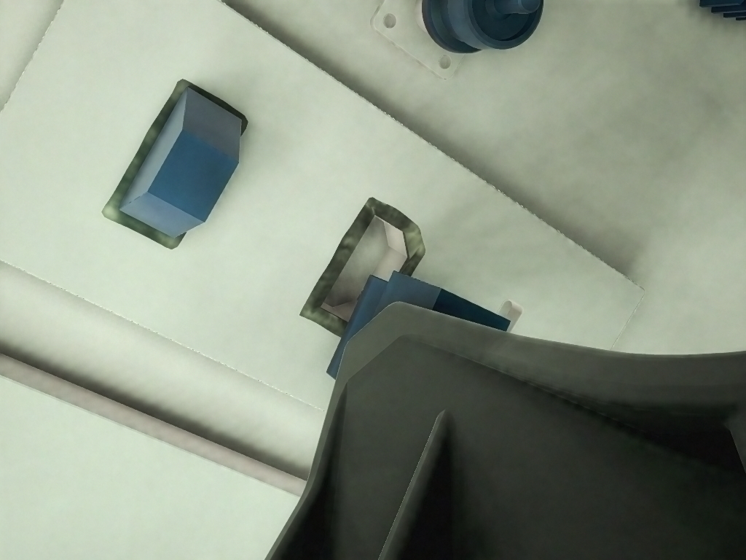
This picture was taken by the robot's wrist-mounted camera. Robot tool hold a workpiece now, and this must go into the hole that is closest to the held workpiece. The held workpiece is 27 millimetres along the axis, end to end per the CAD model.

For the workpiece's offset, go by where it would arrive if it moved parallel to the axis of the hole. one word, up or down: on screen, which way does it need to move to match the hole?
up

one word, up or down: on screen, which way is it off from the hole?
down

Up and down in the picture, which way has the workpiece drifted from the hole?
Down

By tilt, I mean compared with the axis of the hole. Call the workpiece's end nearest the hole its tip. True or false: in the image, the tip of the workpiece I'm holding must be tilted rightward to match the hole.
True

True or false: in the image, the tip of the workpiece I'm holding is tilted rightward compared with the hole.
False

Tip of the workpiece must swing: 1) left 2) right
2

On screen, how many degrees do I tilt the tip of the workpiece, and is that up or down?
5°, up

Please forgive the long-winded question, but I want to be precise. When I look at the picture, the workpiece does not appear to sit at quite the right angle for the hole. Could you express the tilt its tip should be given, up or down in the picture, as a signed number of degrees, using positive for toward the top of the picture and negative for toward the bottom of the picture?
+5°

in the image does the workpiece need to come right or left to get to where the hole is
right

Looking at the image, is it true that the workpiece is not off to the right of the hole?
Yes
